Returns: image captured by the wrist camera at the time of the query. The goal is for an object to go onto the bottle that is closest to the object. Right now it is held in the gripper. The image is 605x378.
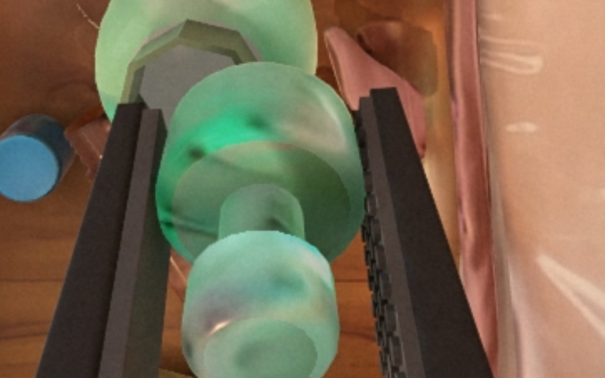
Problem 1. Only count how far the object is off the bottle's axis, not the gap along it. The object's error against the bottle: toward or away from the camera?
Away
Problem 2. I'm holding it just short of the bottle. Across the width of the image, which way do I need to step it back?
To the left.
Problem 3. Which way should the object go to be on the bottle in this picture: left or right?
left
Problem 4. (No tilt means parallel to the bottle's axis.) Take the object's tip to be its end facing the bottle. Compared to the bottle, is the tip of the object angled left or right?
Left.
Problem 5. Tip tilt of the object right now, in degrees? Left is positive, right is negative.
+3°
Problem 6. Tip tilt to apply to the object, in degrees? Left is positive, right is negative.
-3°
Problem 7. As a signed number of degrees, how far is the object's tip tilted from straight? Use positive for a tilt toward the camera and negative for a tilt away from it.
+13°
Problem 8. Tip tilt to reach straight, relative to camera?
13° away from the camera.
